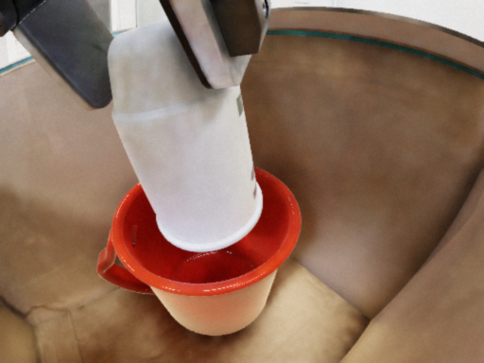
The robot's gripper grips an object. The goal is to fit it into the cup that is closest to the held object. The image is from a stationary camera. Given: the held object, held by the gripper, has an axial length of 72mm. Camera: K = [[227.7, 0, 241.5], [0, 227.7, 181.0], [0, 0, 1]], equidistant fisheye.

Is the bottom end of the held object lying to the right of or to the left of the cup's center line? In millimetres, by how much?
2 mm right

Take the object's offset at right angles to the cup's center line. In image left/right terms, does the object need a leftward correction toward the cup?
Yes

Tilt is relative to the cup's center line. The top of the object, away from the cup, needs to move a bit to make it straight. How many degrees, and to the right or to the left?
8.9° to the right

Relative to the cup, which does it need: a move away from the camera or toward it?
away

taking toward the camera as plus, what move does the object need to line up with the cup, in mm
-8 mm

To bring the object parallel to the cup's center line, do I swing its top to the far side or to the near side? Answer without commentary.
far side

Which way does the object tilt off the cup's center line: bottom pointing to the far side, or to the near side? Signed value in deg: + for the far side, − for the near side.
7.3

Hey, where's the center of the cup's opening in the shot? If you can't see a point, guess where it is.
(203, 205)

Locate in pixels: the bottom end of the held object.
(208, 206)

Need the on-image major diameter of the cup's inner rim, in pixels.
174

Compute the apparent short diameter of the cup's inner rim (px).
119

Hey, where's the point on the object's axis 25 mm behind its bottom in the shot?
(193, 160)

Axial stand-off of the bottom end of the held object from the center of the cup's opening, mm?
6 mm

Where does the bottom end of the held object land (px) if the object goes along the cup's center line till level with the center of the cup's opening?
(209, 216)

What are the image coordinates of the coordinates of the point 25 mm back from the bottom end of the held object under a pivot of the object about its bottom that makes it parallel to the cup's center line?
(204, 153)

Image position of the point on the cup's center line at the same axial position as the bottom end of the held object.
(202, 195)
